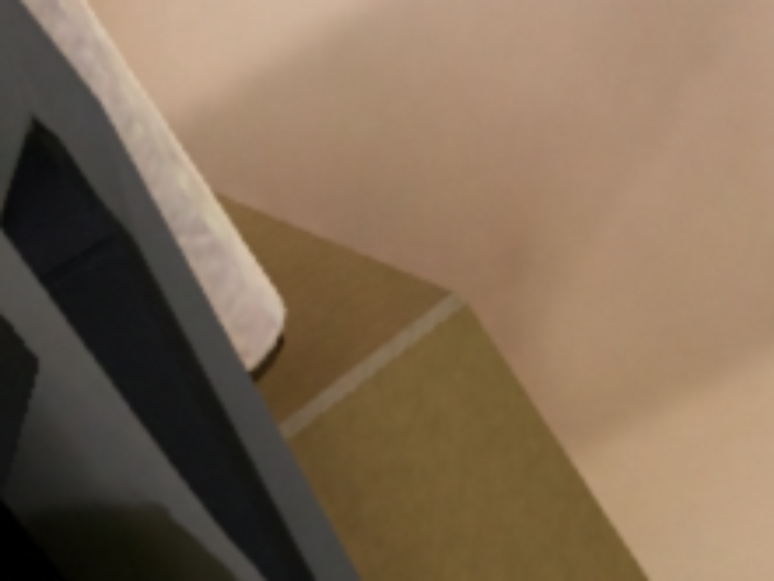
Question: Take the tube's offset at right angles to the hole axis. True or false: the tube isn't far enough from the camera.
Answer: True
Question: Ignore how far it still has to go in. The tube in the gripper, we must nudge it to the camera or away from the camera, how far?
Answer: Away from the camera, 3.1 mm.
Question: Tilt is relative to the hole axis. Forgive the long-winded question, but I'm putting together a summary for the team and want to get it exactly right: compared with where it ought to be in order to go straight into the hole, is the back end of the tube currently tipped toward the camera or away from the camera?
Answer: Toward
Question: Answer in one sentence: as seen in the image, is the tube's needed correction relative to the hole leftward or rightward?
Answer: Its needed correction is leftward.
